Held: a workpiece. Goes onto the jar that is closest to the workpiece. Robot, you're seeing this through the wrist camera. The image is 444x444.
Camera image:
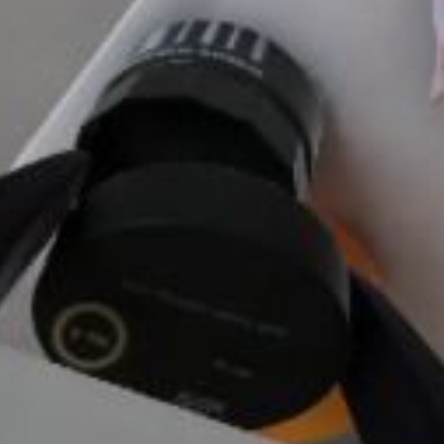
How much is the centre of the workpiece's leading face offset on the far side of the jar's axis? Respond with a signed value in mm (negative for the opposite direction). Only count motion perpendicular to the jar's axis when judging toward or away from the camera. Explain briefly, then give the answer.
Leading end at (199, 275), jar at (180, 196)
Gap along the axis ≈ 21.5 mm
Pushed straight on, it lands at (219, 218)
Its miss has a component of 6.8 px away from the camera
Scale that way ≈ 2.72 px/mm
Offset = 6.8 / 2.72 = 2.5 mm
Answer: 2.5

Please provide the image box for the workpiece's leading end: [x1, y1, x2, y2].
[56, 160, 347, 369]

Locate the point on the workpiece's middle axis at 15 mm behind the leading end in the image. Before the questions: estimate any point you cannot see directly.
(190, 325)

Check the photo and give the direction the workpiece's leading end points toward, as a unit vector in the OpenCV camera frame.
[0.10, -0.52, 0.85]

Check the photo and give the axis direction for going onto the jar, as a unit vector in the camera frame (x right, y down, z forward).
[0.21, -0.49, 0.85]

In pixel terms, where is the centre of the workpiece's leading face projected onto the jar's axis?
(157, 251)

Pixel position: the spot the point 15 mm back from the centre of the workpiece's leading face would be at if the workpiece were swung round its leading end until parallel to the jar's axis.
(183, 322)
